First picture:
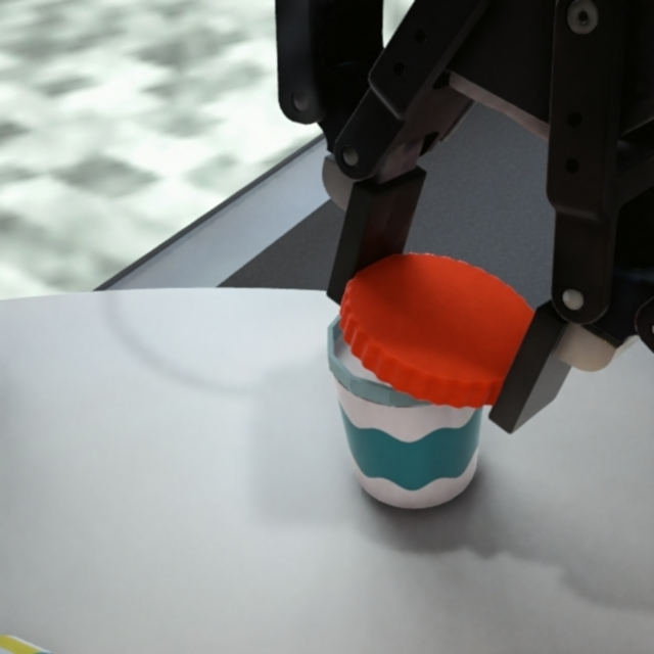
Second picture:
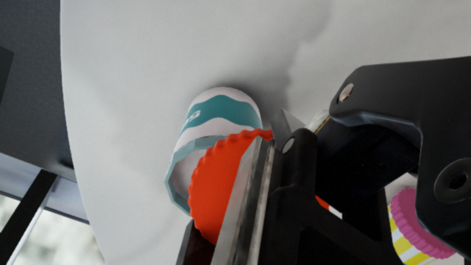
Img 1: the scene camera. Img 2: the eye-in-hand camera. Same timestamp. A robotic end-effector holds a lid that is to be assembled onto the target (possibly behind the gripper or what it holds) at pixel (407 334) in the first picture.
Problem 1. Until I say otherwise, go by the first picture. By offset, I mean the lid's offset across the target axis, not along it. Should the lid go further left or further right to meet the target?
left
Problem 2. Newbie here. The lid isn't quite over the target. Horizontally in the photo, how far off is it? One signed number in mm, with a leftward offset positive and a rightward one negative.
-8 mm
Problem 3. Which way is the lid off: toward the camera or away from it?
Toward the camera, 16 mm.
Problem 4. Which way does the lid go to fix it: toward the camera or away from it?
Away from the camera, 16 mm.
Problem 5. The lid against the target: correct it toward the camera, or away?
away
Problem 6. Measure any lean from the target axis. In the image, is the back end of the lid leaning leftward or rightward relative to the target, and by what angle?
Rightward, 17°
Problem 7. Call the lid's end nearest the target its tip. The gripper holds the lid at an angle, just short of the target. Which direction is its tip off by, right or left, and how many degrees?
Left, 17 degrees
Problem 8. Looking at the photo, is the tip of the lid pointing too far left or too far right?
It's pointing too far left.
